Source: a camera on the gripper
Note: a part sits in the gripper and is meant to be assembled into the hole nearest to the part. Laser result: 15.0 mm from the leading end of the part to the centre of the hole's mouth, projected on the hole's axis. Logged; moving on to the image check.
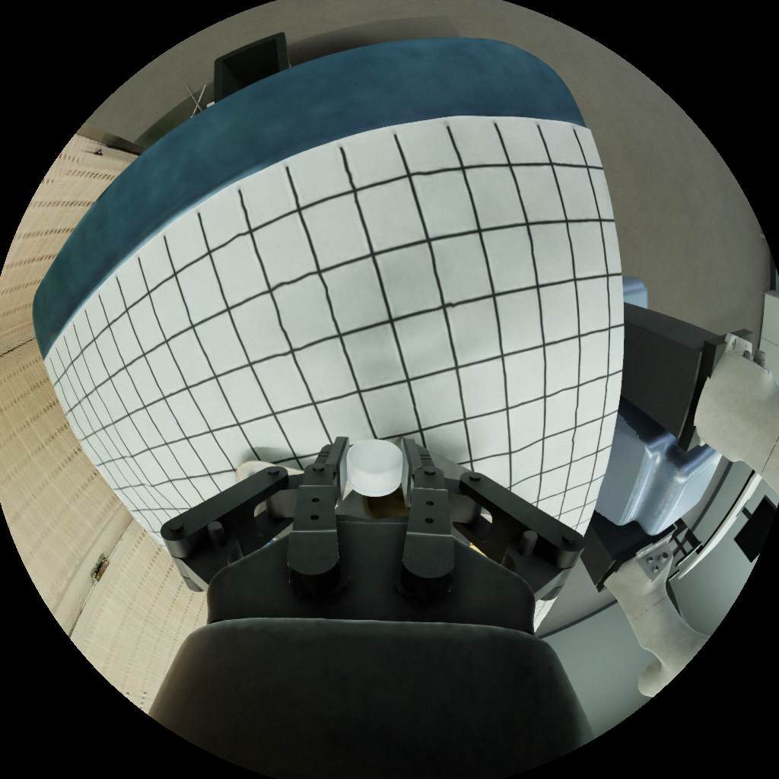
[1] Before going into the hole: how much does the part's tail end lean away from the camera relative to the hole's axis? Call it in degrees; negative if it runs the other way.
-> -5

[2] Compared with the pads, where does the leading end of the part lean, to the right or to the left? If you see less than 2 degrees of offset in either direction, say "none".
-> none

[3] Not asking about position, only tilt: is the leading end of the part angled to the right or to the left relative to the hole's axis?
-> right

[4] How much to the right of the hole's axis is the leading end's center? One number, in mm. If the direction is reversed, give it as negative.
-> -17

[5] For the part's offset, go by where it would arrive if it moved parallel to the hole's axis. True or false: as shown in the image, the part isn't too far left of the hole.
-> False

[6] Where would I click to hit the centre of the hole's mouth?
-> (393, 504)

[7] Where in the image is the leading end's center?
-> (374, 477)

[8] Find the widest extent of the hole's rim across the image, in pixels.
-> 55 px

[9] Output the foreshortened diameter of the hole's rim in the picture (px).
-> 38 px

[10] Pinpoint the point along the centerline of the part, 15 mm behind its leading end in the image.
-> (374, 456)

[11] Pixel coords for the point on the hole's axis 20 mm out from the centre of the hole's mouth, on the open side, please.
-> (405, 481)

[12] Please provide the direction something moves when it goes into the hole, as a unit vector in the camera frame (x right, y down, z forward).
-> [-0.30, 0.87, 0.39]

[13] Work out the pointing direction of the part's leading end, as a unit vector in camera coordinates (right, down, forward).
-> [-0.05, 0.91, 0.42]

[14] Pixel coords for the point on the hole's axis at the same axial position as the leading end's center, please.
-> (402, 488)

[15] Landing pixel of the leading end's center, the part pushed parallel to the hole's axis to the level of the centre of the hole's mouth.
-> (367, 494)
